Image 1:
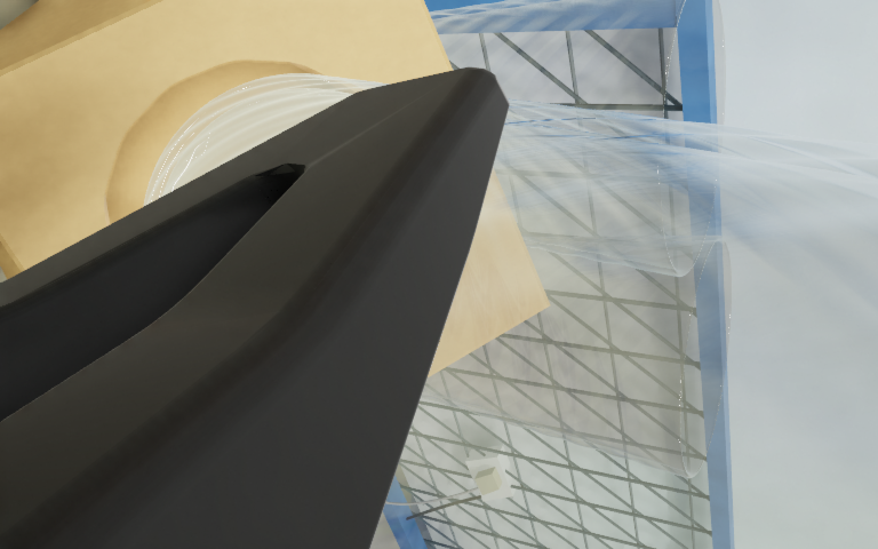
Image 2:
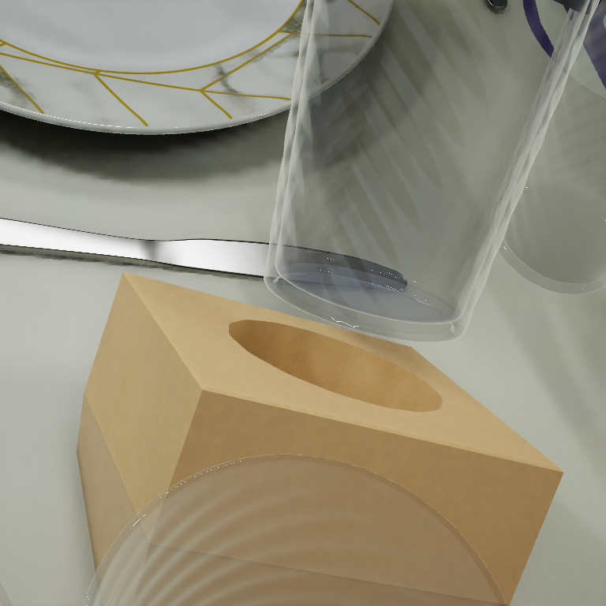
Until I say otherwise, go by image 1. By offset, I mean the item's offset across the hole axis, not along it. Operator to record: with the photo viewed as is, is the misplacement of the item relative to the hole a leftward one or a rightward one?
Rightward
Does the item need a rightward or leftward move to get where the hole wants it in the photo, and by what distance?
Leftward, 3.2 mm
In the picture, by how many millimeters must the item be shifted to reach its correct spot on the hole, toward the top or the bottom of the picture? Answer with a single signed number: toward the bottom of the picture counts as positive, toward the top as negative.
+1.6 mm
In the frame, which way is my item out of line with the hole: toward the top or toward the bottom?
top
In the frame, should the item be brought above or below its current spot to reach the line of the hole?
Below
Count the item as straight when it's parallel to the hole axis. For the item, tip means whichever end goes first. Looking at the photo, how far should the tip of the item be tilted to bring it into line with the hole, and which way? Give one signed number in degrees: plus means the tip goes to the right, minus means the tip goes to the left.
4.0°
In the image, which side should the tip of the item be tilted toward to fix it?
Right
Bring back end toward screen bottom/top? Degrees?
Toward screen top, 4.7°
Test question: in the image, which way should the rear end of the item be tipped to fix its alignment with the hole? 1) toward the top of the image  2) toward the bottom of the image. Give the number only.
1
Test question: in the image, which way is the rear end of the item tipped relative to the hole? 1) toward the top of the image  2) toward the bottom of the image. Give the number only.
2
